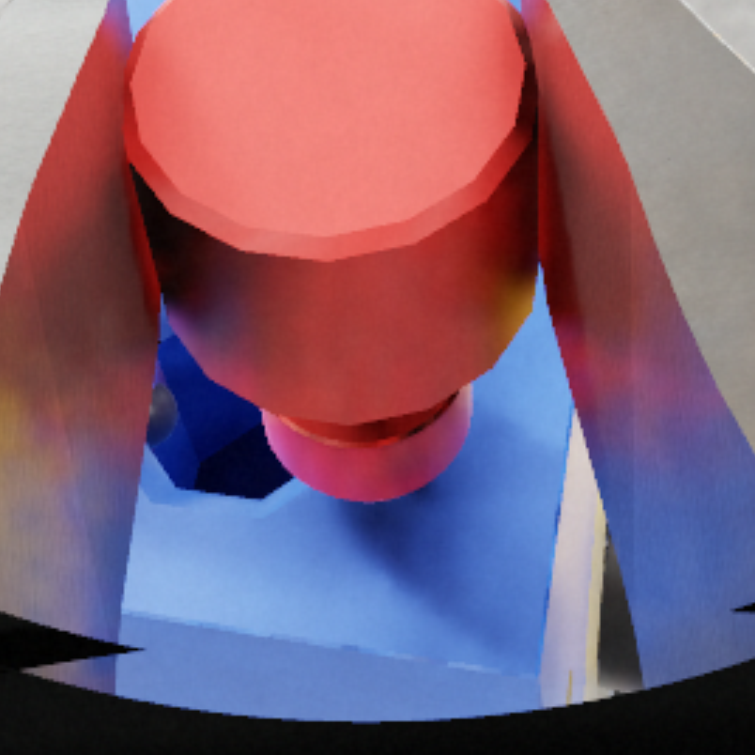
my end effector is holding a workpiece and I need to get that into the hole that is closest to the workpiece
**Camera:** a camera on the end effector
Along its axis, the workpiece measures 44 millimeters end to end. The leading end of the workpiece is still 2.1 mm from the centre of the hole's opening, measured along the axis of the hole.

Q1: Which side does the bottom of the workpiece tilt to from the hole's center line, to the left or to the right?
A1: Left

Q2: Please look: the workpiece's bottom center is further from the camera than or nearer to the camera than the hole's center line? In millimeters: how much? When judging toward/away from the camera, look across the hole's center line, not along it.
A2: Nearer, 9 mm

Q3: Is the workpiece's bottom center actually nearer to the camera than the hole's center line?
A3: Yes

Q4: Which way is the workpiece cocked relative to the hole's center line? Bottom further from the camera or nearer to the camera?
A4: Nearer
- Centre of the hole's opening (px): (237, 384)
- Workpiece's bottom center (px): (370, 431)
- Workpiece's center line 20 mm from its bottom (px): (352, 289)
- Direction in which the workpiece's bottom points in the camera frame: [0.12, 0.66, 0.74]
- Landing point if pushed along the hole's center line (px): (373, 444)
